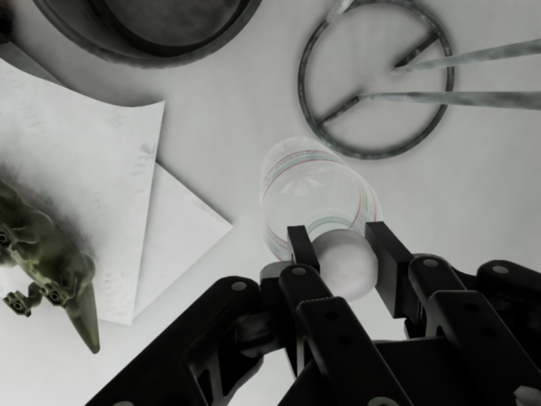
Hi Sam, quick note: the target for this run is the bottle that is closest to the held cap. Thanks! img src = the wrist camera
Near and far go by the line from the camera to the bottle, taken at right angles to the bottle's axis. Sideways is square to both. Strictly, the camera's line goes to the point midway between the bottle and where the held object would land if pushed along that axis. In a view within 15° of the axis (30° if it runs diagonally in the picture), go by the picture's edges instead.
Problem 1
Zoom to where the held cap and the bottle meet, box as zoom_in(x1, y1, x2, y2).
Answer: zoom_in(270, 190, 410, 330)
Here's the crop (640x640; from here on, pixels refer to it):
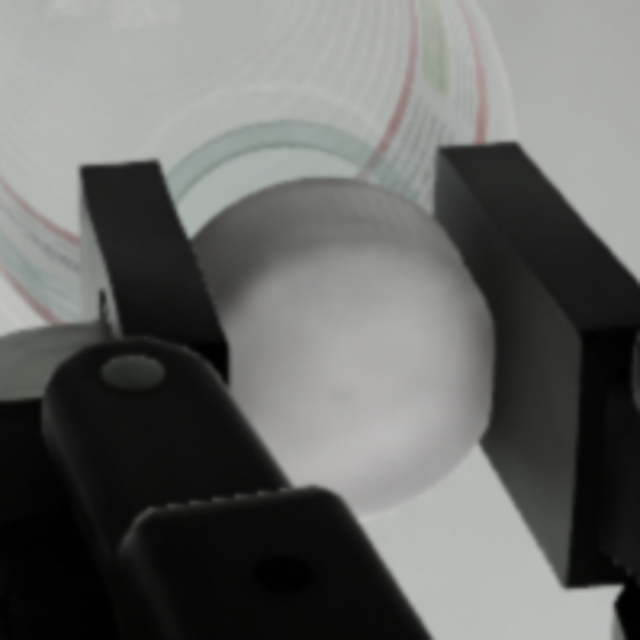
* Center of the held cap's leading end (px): (313, 323)
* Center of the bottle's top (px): (283, 270)
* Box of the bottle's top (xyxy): [131, 124, 433, 410]
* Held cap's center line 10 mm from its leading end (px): (339, 381)
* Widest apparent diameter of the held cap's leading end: 320 px
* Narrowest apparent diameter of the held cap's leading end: 279 px
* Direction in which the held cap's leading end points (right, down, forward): [-0.06, -0.34, 0.94]
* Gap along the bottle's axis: 13 mm
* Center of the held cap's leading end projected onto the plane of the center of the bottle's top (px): (288, 268)
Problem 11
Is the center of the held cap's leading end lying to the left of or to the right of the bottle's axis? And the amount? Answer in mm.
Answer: Right, 1 mm
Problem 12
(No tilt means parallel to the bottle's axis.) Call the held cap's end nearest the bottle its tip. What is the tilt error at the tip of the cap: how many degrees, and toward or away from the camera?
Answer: 5° toward the camera
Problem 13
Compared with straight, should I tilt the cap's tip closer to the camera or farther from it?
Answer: Farther from the camera.
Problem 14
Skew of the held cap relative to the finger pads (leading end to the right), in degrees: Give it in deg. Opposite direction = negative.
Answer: 0
